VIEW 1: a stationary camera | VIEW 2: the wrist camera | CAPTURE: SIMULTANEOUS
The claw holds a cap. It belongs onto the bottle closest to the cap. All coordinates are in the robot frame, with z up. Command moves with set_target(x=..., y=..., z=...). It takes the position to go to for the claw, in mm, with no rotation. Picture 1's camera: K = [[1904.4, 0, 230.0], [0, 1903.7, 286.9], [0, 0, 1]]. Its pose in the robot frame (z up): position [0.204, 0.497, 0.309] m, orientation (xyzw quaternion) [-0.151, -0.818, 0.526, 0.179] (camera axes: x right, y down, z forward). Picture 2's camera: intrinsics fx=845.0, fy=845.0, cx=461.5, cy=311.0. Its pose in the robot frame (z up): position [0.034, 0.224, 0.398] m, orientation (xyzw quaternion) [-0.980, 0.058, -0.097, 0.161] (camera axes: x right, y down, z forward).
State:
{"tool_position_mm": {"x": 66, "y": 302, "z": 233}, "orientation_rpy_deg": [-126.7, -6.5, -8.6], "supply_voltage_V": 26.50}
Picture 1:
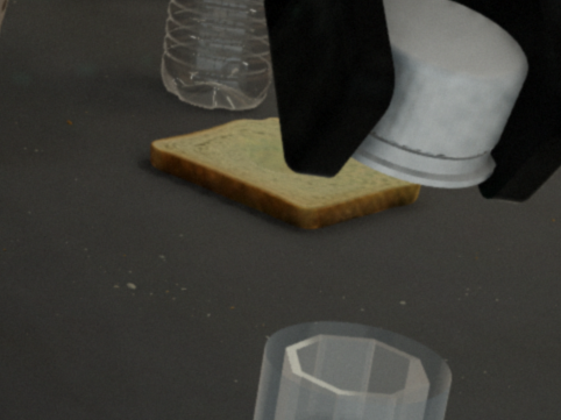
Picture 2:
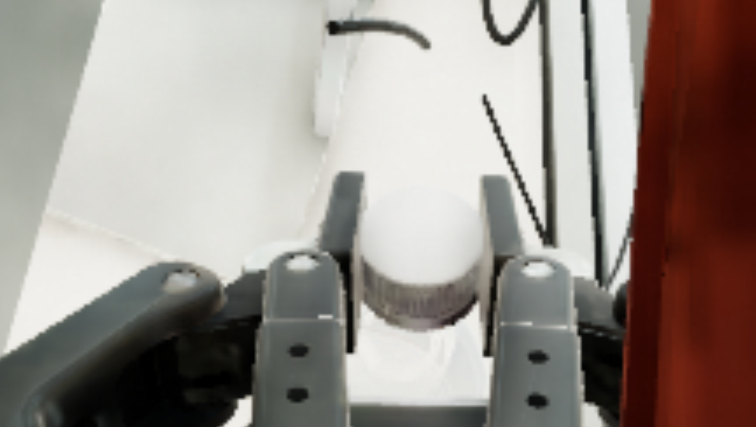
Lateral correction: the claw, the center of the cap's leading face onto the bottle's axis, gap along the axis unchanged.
set_target(x=66, y=302, z=233)

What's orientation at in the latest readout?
[-126.7, -6.5, -8.6]

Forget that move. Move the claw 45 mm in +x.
set_target(x=111, y=302, z=233)
